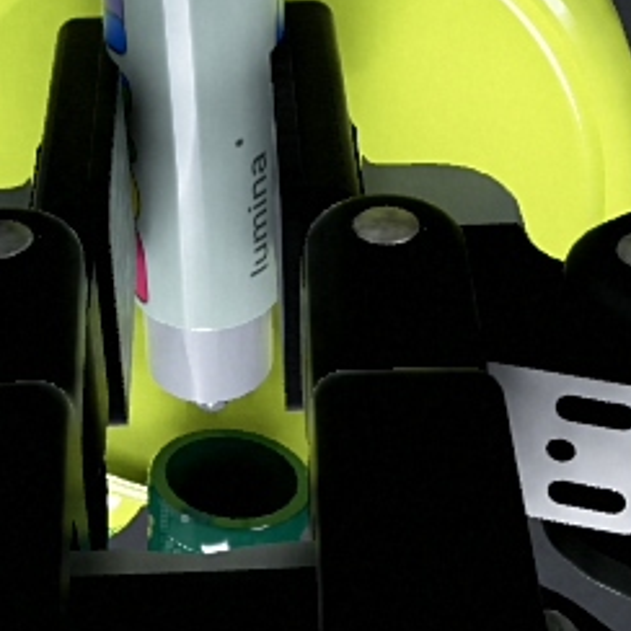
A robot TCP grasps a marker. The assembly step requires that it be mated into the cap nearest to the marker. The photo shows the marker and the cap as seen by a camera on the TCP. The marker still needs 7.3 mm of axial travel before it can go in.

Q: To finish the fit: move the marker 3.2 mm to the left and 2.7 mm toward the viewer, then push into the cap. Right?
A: No. That move goes the wrong way. Tilt the marker's rear end 7° to the right and 12° away from the viewer, pivoting on its leading end. Shift the marker 3.2 mm to the right and 2.7 mm toward the viewer. Then push it straight in.
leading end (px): x=212, y=405
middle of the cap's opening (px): x=231, y=476
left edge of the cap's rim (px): x=164, y=468
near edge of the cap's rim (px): x=226, y=518
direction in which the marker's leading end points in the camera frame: [0.02, 0.72, 0.69]
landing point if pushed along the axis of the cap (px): x=205, y=458
